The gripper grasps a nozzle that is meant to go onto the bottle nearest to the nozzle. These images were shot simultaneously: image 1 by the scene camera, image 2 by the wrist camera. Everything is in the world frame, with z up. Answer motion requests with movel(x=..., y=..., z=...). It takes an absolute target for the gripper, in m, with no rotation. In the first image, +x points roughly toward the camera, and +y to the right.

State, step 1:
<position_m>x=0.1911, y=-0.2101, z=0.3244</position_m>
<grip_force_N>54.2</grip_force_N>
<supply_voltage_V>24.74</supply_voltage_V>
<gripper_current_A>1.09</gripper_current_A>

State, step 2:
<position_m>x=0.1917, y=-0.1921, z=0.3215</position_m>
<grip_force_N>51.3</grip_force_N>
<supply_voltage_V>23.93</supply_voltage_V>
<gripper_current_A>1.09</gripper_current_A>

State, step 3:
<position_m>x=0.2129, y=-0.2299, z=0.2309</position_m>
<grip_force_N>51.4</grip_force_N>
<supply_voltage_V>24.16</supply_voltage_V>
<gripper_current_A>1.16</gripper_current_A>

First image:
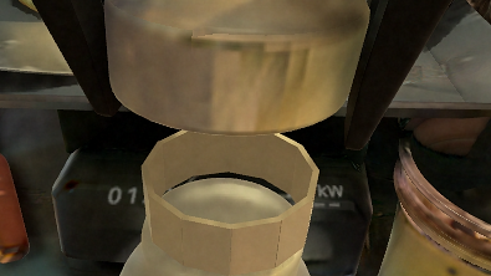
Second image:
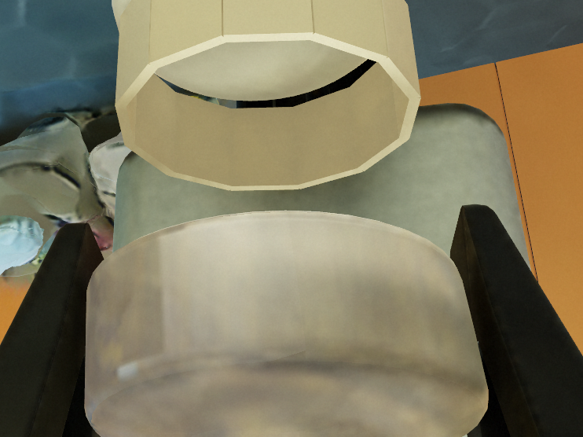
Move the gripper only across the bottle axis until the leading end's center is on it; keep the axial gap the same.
movel(x=0.2103, y=-0.2293, z=0.2309)
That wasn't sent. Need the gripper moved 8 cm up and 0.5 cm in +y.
movel(x=0.2129, y=-0.2249, z=0.3109)
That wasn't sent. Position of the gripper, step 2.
x=0.1917, y=-0.1921, z=0.3215
